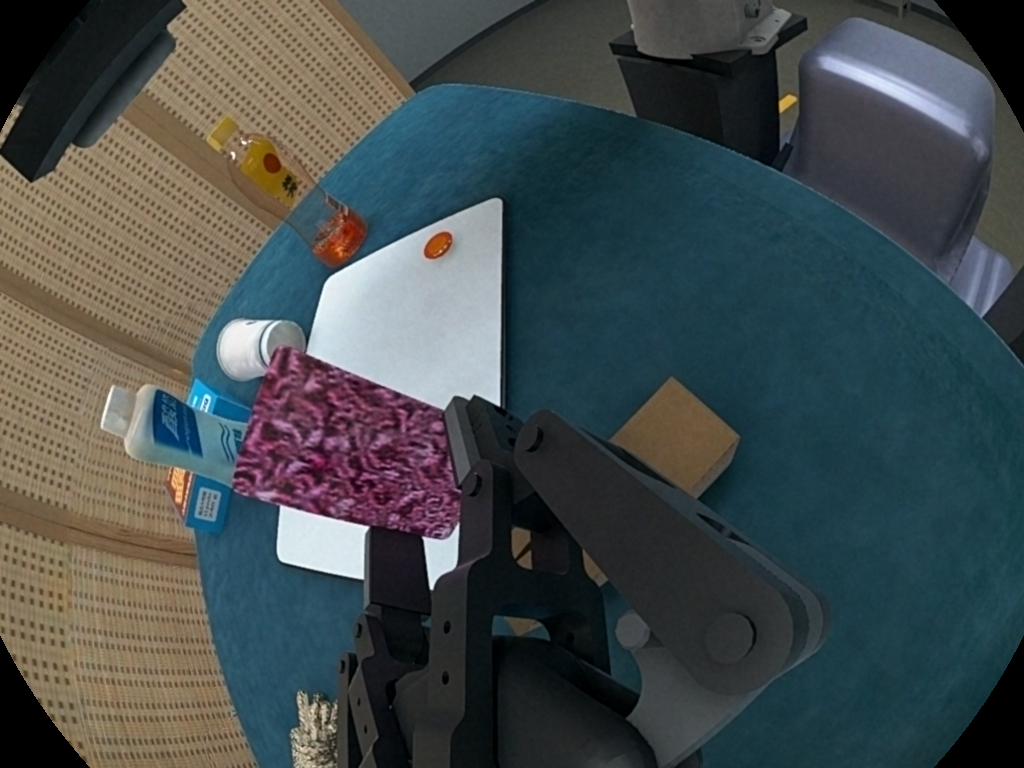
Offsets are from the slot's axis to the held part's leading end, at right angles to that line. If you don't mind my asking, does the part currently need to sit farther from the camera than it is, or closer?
closer
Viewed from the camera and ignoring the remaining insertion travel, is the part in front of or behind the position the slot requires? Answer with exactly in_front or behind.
behind
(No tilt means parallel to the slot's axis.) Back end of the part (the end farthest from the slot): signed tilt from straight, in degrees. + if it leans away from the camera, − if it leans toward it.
23°
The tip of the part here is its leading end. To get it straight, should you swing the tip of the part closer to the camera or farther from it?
farther
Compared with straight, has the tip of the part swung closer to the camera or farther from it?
closer
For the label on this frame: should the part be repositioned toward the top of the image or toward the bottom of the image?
Bottom
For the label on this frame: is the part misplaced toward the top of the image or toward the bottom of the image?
Top
